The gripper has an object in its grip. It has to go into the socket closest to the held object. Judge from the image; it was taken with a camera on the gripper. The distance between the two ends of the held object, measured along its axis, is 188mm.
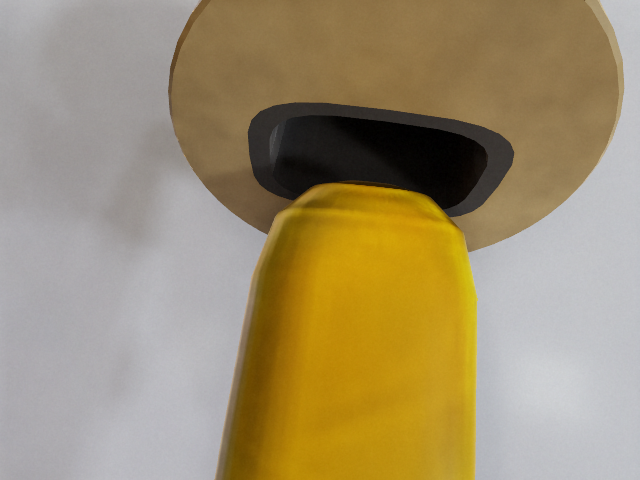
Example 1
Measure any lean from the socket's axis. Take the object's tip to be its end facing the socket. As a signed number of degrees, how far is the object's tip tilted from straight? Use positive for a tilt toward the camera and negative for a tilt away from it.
+15°
